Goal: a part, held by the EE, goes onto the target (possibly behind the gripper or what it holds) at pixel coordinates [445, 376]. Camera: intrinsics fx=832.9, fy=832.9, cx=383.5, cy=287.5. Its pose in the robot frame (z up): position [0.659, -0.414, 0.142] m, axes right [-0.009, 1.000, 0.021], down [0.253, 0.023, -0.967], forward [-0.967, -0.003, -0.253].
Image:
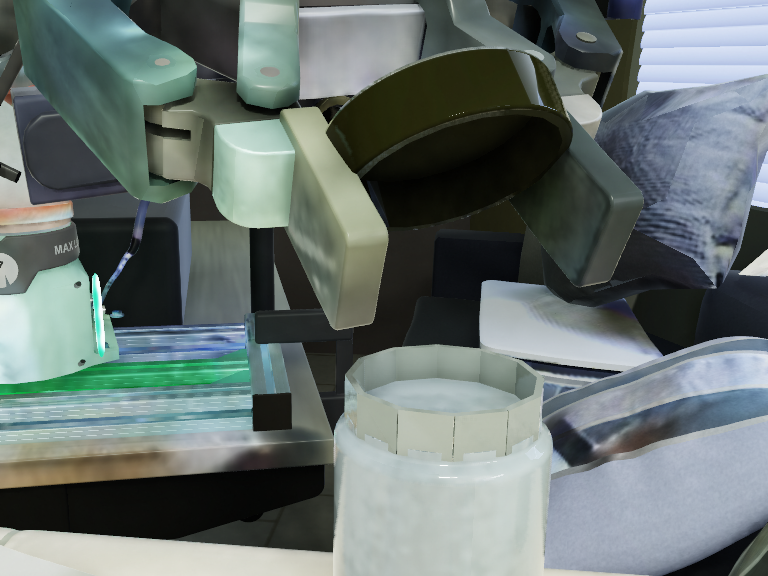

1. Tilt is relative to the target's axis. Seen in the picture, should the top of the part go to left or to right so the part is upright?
right

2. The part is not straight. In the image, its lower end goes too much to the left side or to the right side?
right

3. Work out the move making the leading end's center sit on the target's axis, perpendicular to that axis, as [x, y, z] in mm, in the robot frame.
[-0.8, -0.3, 0.0]

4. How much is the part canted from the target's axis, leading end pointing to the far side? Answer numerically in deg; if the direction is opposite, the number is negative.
-32

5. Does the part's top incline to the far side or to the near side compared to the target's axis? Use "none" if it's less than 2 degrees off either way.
far side

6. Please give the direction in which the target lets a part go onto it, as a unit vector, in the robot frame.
[0.00, 0.00, -1.00]

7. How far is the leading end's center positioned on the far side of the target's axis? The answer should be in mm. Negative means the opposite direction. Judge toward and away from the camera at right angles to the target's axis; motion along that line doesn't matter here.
-0.7

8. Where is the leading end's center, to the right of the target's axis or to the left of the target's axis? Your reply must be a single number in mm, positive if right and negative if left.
0.3

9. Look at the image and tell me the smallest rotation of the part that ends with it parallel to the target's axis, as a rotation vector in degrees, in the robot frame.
[-18, 32, 0]

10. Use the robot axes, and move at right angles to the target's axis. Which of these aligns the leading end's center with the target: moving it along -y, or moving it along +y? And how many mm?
-y, 0.3 mm

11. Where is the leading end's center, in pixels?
(455, 177)

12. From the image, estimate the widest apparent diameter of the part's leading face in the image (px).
248 px

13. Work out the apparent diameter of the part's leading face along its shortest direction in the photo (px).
98 px

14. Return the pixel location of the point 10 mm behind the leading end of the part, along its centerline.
(439, 129)

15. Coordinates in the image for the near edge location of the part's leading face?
(430, 126)

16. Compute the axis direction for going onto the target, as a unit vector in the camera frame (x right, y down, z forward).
[-0.02, 0.97, 0.25]

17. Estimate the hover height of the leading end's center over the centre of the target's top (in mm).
38.5 mm

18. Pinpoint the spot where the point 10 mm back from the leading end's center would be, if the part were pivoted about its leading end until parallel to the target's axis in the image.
(458, 120)

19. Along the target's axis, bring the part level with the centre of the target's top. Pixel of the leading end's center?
(447, 377)
